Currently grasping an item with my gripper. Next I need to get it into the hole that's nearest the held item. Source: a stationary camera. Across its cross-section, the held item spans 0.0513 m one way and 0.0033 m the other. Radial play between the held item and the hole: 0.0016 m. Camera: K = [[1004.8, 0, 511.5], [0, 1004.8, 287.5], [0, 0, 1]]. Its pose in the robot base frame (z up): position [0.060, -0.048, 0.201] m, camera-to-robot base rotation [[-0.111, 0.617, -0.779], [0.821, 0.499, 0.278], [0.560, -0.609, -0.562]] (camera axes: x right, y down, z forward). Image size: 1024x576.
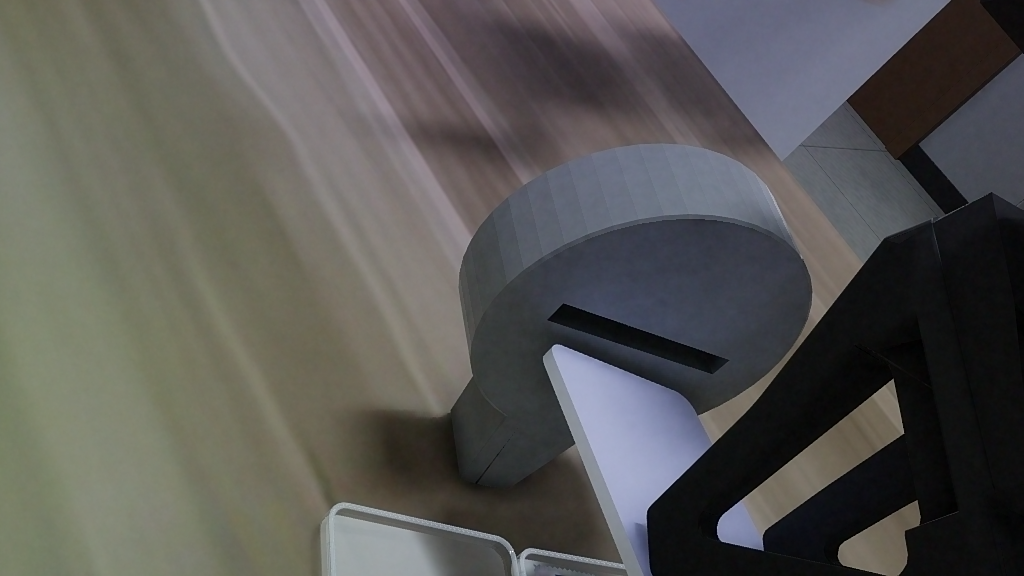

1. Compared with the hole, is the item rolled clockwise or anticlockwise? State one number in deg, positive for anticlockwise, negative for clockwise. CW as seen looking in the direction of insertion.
-6

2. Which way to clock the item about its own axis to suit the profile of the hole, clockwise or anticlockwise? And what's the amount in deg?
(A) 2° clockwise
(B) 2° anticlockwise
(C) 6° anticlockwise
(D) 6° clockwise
C

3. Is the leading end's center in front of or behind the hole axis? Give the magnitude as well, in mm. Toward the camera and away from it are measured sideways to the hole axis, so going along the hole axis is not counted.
5.2 mm behind

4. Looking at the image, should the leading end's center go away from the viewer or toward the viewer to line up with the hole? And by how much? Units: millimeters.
5.2 mm toward

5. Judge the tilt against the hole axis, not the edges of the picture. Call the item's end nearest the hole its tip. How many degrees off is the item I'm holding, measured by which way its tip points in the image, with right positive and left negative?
-7°

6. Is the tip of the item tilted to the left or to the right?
The tip is tilted to the left.

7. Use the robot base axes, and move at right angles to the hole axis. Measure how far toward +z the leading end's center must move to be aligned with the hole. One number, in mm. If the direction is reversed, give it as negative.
9.7

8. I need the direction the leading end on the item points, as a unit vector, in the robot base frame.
[-0.92, -0.36, -0.13]

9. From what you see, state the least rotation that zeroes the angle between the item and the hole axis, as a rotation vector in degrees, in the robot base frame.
[-2, 7, -3]

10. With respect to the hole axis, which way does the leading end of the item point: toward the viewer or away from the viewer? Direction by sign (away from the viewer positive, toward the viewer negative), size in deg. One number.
3

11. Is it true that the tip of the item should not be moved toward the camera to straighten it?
No
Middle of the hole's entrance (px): (642, 341)
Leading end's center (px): (616, 373)
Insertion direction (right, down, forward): [-0.16, -0.74, 0.65]
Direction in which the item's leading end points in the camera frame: [-0.26, -0.67, 0.69]
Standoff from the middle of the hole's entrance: 3.6 mm
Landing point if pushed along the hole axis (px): (613, 362)
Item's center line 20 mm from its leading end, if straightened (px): (635, 441)
